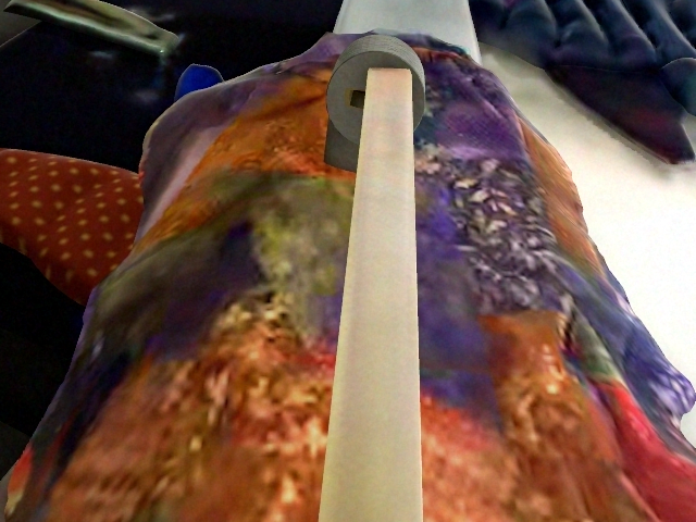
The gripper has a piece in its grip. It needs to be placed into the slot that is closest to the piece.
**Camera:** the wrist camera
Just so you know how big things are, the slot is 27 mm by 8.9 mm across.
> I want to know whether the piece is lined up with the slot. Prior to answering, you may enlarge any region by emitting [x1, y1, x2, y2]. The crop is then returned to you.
[300, 10, 460, 170]
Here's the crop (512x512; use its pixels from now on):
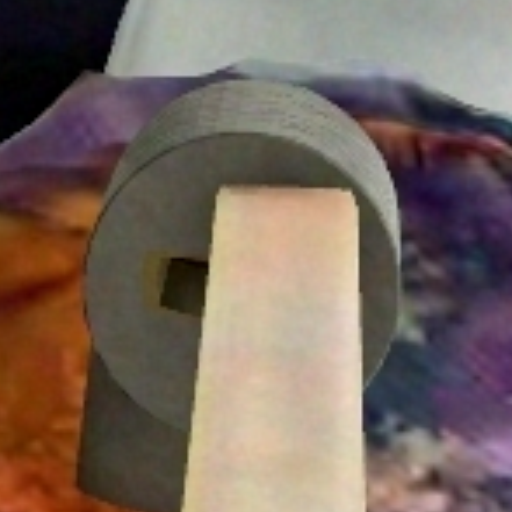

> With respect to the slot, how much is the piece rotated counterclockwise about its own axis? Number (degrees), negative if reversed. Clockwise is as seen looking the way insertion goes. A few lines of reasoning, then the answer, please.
Across its leading end, its midline runs from (220, 190) to (355, 197)
Matched to the slot, that would run from (221, 183) to (354, 204)
So it's rolled about 7° counterclockwise
Answer: 7

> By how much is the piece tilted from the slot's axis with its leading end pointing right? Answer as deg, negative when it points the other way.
-2

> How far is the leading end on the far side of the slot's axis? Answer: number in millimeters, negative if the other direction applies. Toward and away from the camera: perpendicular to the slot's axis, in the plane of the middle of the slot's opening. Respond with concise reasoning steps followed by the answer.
Leading end at (287, 193), slot at (240, 295)
Gap along the axis ≈ 1.1 mm
Pushed straight in, it lands at (288, 191)
Its miss has a component of 109.3 px toward the camera
Scale that way ≈ 6.4 px/mm
Offset = 109.3 / 6.4 = 17.1 mm
Answer: -17.1

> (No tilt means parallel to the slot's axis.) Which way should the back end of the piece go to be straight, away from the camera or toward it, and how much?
Toward the camera, 6 degrees.

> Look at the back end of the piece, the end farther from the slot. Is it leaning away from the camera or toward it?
Away
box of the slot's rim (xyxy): [156, 257, 324, 333]
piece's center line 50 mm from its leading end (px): (281, 344)
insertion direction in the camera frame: [0.09, -0.55, 0.83]
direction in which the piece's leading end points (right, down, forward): [0.07, -0.64, 0.77]
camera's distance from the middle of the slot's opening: 32.2 cm
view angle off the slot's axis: 19 degrees
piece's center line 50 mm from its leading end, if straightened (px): (275, 305)
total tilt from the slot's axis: 6 degrees
